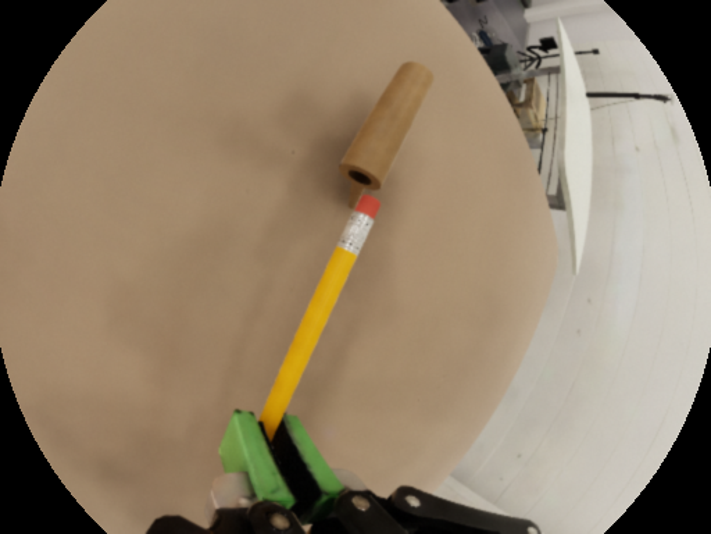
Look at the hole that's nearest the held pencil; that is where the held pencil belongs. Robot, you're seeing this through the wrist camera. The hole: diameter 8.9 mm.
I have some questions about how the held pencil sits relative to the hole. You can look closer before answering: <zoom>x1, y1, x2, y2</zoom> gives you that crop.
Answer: <zoom>300, 110, 460, 270</zoom>
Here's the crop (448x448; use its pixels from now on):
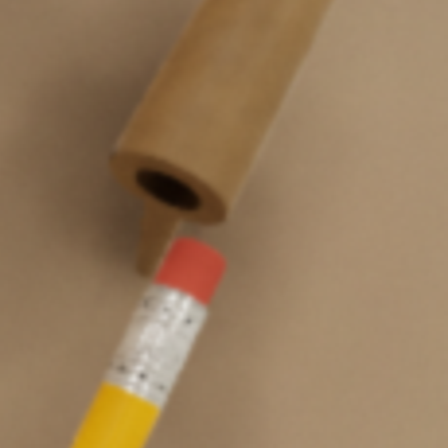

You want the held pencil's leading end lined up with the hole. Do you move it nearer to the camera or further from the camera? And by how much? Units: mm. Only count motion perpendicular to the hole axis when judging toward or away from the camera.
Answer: Further, 3.7 mm

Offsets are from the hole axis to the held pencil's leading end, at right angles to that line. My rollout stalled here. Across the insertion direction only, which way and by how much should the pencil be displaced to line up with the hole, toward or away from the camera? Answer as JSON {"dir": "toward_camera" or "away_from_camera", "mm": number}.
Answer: {"dir": "away_from_camera", "mm": 3.7}
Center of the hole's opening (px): (167, 190)
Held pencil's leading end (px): (201, 250)
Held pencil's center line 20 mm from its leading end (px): (124, 409)
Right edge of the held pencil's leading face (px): (227, 263)
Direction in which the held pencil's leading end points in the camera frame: [0.42, -0.90, 0.06]
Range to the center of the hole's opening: 8.6 cm
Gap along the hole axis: 6.3 mm
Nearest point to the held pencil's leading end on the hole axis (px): (145, 233)
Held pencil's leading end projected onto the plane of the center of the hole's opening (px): (223, 205)
